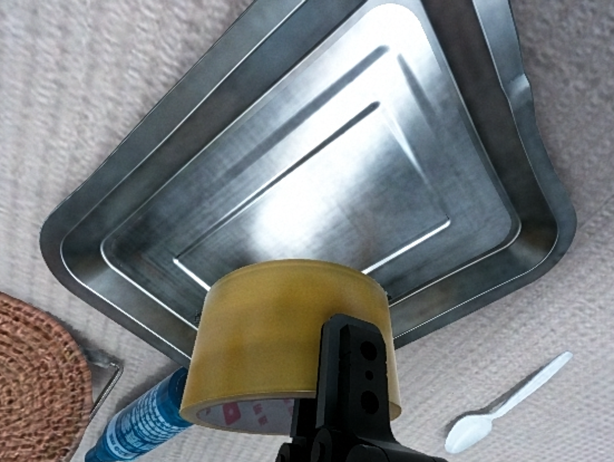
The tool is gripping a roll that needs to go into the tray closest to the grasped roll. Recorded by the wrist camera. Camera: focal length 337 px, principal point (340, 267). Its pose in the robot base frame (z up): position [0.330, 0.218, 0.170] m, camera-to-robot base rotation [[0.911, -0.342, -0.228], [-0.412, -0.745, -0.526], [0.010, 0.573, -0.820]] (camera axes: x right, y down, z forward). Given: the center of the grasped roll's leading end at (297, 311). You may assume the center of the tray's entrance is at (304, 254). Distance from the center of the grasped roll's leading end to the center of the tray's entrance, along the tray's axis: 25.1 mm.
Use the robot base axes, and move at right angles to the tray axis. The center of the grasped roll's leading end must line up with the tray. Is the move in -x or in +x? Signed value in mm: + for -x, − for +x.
-9.9
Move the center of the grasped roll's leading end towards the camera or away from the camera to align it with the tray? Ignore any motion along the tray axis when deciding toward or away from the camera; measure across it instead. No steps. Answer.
Towards
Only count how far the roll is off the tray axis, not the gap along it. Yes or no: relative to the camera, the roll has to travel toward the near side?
Yes
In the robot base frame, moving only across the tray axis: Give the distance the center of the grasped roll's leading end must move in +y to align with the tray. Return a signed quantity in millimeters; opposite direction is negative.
16.0
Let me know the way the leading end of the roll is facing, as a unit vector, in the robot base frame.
[0.12, 0.32, -0.94]
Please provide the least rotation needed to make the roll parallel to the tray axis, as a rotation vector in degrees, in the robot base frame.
[-19, 7, 0]
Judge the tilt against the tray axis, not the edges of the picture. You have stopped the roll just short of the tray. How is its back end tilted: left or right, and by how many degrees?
Right, 5°
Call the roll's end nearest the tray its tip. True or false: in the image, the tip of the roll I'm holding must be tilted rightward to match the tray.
True
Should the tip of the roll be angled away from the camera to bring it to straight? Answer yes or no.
yes
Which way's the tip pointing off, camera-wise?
Toward the camera.
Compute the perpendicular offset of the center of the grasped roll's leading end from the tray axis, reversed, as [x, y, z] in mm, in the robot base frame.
[9.9, 16.0, 0.0]
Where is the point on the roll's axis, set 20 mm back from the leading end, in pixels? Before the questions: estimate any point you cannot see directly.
(296, 348)
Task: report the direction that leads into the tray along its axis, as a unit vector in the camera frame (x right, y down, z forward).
[-0.01, -0.57, 0.82]
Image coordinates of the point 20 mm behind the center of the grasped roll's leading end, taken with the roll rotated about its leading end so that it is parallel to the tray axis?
(293, 340)
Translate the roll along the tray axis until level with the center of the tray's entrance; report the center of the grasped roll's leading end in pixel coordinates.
(301, 281)
